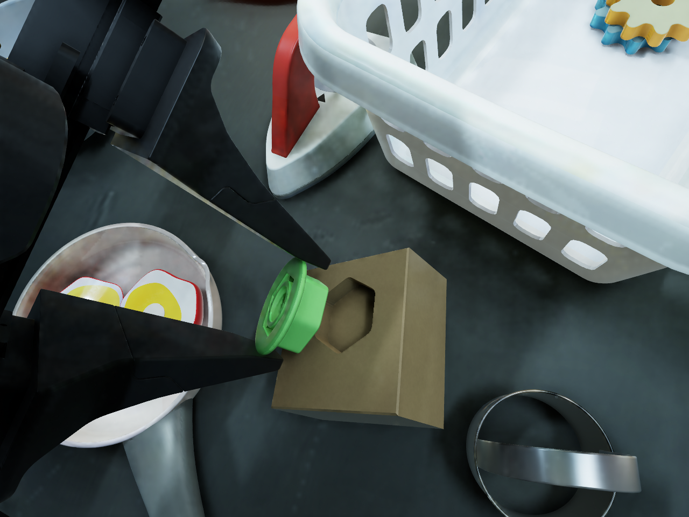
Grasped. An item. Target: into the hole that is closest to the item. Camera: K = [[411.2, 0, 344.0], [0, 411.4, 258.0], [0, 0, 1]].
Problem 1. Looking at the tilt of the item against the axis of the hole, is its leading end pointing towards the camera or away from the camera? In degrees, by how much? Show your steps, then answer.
Leading end at (309, 315)
10 mm back along its center line: (283, 305)
If it were straight, that would be at (288, 306)
The difference has a component of 7.2 px away from the camera
At about 1.89 px/mm, that's 7.2 / 1.89 = 3.8 mm
Its tail end leans asin(3.8 / 10) = 22° that way, so its leading end points towards the camera
Answer: 22° towards
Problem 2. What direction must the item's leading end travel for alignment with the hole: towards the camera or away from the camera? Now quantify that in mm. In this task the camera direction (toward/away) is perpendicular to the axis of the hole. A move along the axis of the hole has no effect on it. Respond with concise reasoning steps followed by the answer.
Leading end at (309, 315), hole at (343, 313)
Gap along the axis ≈ 10.3 mm
Pushed straight in, it lands at (328, 324)
Its miss has a component of 9.2 px away from the camera
Scale that way ≈ 2.0 px/mm
Offset = 9.2 / 2.0 = 4.6 mm
Answer: 4.6 mm towards
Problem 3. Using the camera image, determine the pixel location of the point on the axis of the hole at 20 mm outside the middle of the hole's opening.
(305, 294)
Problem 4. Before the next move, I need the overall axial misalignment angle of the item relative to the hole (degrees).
23
